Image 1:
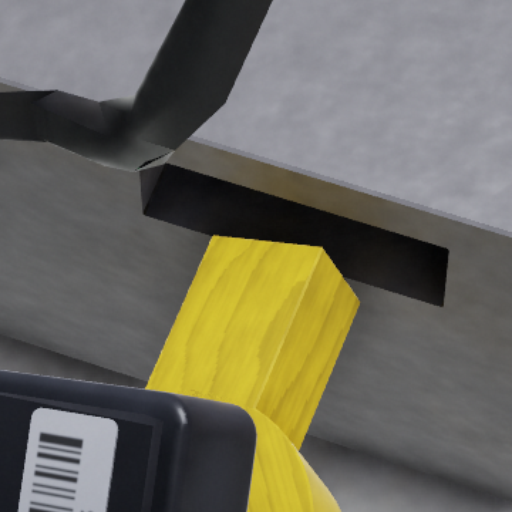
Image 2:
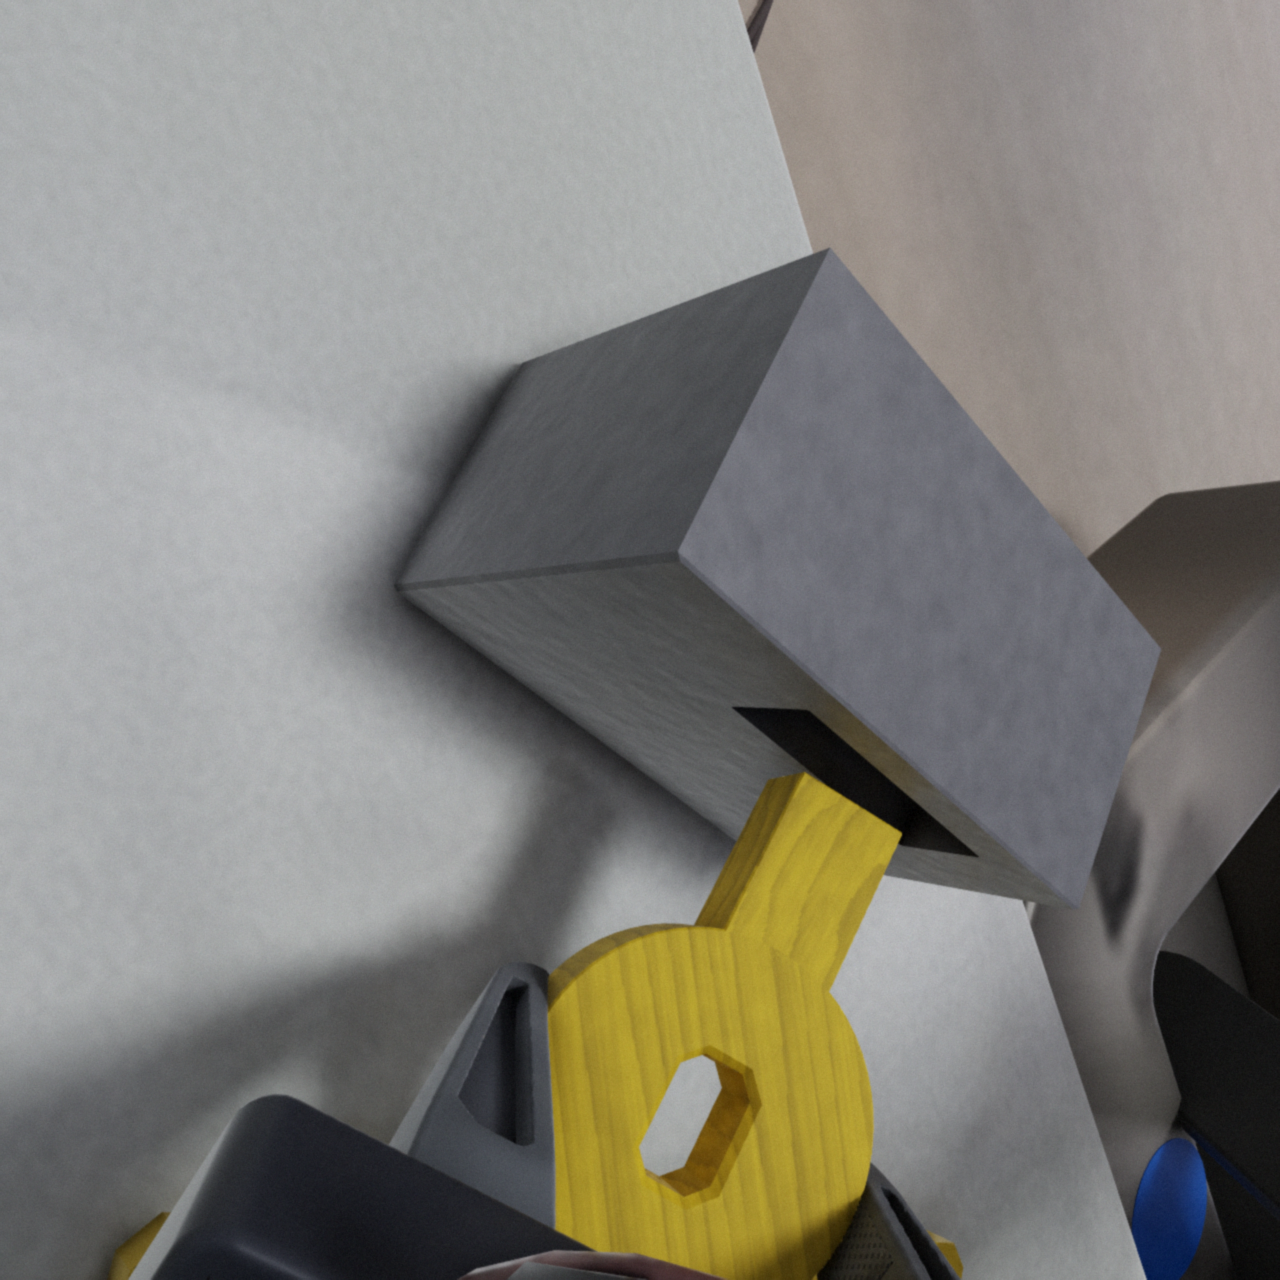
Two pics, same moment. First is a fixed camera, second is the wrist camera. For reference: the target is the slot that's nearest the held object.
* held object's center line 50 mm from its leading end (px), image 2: (682, 1116)
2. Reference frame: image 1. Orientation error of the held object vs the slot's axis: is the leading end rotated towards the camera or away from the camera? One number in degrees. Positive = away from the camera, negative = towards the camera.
-4
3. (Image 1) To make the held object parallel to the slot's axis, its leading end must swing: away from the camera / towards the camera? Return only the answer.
away
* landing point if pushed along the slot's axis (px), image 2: (842, 784)
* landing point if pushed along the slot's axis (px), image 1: (295, 247)
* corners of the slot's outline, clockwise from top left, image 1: (138, 154), (449, 249), (443, 307), (142, 214)
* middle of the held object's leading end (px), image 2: (833, 804)
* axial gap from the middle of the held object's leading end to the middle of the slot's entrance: 4 mm
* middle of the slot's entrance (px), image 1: (291, 231)
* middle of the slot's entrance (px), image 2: (859, 784)
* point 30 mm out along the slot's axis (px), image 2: (783, 970)
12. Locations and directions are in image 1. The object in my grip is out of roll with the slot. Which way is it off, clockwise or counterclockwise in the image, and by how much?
Counterclockwise, by 24°.
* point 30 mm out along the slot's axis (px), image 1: (215, 411)
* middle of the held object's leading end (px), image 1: (287, 267)
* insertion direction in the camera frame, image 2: [0.42, -0.84, 0.34]
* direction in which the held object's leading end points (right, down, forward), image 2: [0.47, -0.83, 0.30]
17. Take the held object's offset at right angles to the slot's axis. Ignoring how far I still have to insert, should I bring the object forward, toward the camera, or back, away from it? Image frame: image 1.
I should bring it forward.
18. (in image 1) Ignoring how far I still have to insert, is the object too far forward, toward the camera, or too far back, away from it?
It's too far back.
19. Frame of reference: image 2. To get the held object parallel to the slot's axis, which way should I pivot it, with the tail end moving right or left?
right
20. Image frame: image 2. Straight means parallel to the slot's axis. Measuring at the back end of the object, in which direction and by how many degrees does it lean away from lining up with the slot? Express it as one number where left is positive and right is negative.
+4°
